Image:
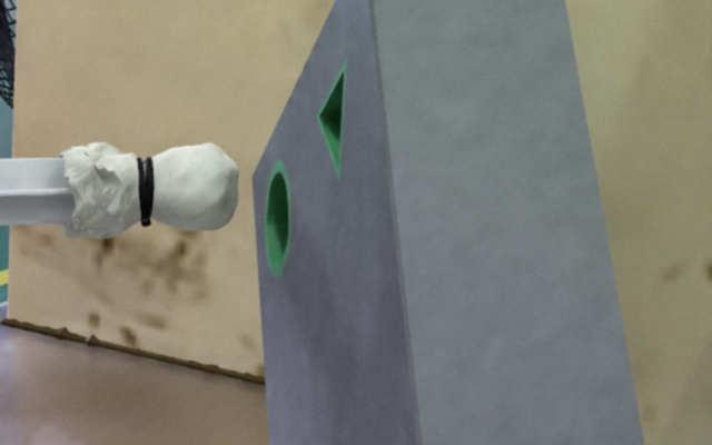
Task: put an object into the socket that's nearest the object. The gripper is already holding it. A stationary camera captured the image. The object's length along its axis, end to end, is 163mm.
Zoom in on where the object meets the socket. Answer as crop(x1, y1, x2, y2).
crop(0, 0, 440, 440)
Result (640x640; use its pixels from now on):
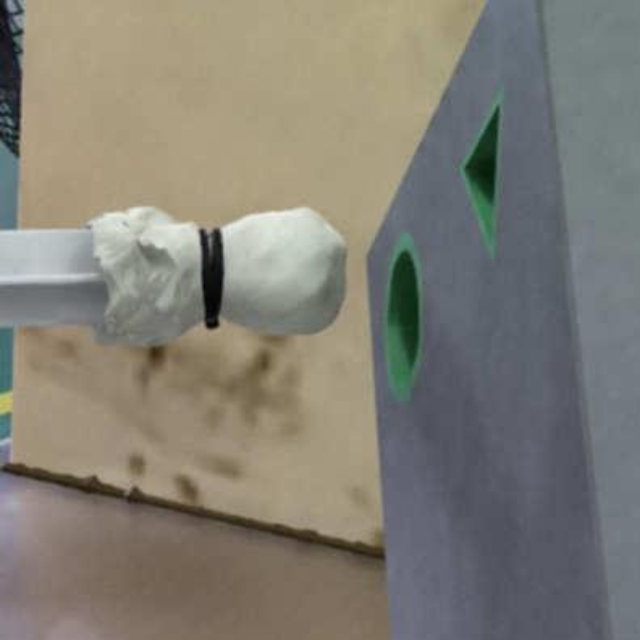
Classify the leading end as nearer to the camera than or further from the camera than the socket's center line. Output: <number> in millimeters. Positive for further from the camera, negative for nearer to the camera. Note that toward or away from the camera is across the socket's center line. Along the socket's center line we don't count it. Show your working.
Leading end at (344, 273), socket at (403, 319)
Gap along the axis ≈ 6.8 mm
Pushed straight in, it lands at (389, 274)
Its miss has a component of 14.7 px further from the camera
Scale that way ≈ 1.49 px/mm
Offset = 14.7 / 1.49 = 9.9 mm
Answer: 9.9
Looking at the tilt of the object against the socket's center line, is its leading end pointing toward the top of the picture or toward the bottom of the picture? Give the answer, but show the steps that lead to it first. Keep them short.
Leading end at (344, 273)
30 mm back along its center line: (140, 278)
If it were straight, that would be at (140, 267)
The difference has a component of 11.0 px toward the bottom of the picture
At about 6.91 px/mm, that's 11.0 / 6.91 = 1.6 mm
Its back end leans asin(1.6 / 30) = 3° that way, so its leading end points toward the top of the picture
Answer: up
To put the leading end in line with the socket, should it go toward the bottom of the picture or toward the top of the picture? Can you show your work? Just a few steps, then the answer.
Leading end at (344, 273), socket at (403, 319)
Gap along the axis ≈ 6.8 mm
Pushed straight in, it lands at (389, 274)
Its miss has a component of 44.5 px toward the top of the picture
Scale that way ≈ 6.76 px/mm
Offset = 44.5 / 6.76 = 6.6 mm
Answer: down
